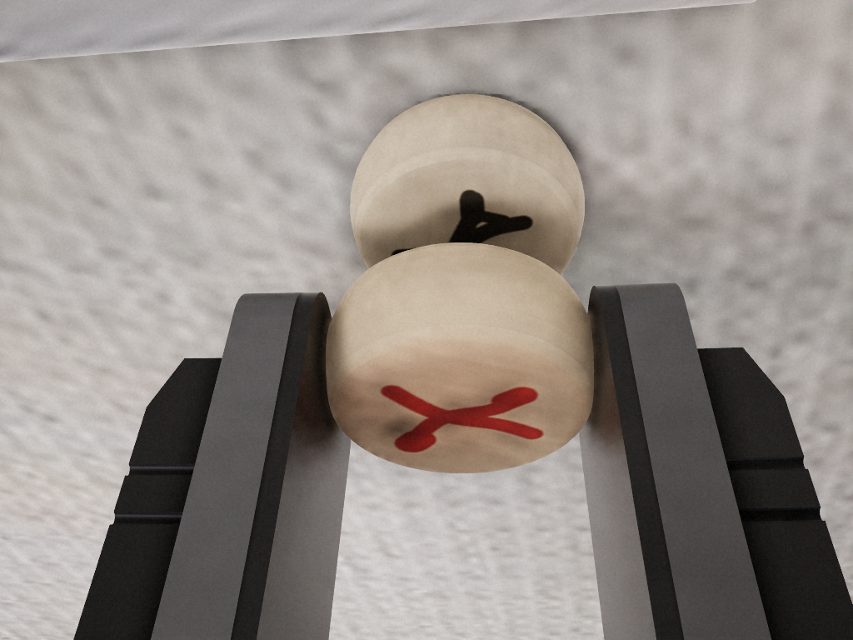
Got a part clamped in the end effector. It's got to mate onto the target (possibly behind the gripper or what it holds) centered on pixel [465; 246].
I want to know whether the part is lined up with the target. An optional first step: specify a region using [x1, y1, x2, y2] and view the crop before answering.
[260, 100, 640, 480]
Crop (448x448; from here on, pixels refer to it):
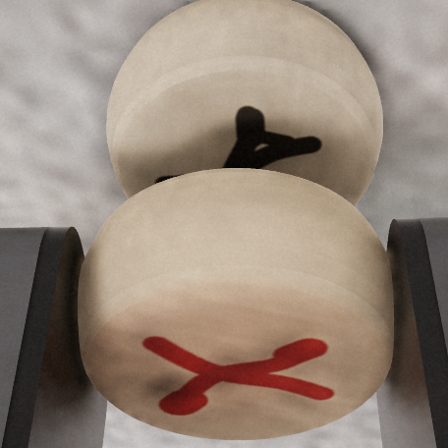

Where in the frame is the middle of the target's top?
(242, 173)

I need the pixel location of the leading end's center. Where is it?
(235, 258)

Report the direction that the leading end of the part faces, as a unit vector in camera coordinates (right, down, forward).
[0.03, -0.79, 0.62]

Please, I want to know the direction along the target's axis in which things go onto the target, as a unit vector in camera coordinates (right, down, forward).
[0.04, -0.76, 0.65]

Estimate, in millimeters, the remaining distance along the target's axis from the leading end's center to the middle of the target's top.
9.9 mm

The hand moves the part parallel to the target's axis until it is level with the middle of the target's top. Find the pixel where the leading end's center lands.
(237, 173)

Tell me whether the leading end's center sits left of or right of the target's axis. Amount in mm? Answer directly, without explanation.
Left, 0.4 mm

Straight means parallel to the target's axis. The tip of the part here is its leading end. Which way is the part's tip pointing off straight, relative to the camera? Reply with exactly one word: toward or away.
toward
